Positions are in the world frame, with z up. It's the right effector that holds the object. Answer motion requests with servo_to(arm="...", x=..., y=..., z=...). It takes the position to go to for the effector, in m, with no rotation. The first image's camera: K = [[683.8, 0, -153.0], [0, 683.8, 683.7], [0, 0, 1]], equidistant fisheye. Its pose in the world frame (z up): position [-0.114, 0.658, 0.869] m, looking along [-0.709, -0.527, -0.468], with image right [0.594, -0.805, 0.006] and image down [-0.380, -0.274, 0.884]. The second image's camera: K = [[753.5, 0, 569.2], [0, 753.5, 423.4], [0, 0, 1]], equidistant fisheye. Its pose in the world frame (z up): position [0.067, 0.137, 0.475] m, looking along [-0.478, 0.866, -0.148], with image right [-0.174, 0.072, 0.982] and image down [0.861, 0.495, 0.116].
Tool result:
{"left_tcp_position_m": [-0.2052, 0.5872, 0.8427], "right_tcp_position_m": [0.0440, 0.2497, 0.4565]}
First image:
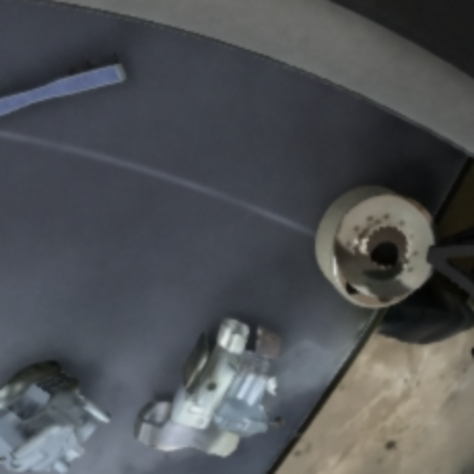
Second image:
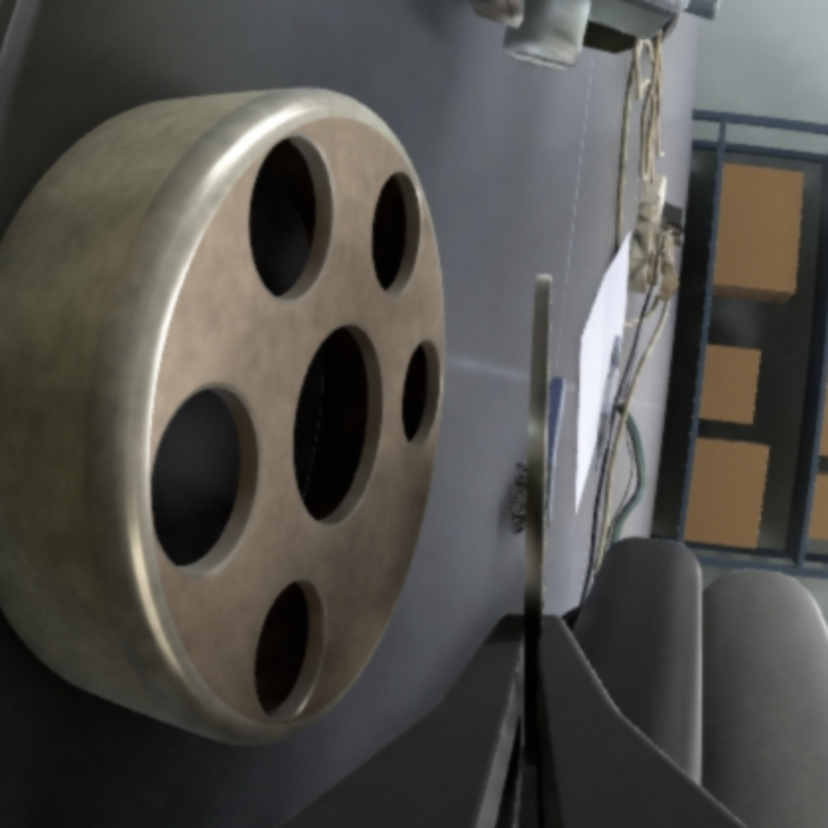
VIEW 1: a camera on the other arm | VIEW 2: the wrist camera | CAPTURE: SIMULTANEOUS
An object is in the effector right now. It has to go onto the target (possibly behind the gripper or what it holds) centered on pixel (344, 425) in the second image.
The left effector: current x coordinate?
-0.2052 m

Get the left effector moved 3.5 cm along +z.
servo_to(arm="left", x=-0.2052, y=0.5872, z=0.8777)
